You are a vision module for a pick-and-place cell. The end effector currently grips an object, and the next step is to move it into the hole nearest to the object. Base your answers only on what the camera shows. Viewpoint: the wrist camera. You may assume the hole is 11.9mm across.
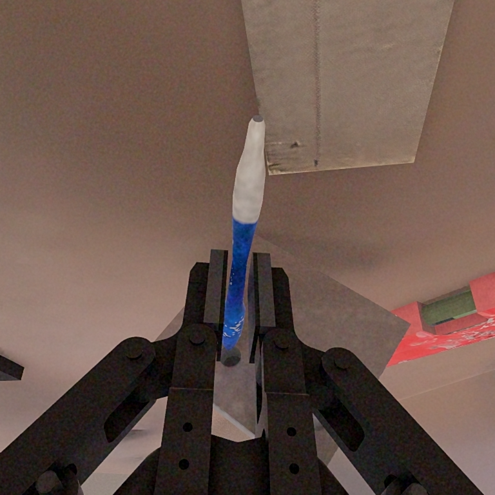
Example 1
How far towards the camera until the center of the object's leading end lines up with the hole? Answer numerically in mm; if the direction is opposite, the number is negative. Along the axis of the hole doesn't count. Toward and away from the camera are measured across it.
1
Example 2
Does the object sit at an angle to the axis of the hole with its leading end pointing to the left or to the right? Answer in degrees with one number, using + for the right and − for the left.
-10
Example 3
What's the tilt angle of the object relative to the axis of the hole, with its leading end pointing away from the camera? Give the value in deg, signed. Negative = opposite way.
-1
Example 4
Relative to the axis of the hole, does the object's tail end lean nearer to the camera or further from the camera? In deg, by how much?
further, 1 deg
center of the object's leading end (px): (228, 349)
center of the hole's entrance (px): (230, 355)
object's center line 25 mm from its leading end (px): (231, 329)
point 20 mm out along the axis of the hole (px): (226, 343)
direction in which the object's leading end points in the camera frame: [-0.09, 0.59, 0.81]
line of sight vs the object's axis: 23 deg
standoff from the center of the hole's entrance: 8 mm
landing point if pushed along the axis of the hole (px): (229, 354)
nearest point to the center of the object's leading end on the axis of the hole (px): (228, 351)
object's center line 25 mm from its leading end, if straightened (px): (222, 333)
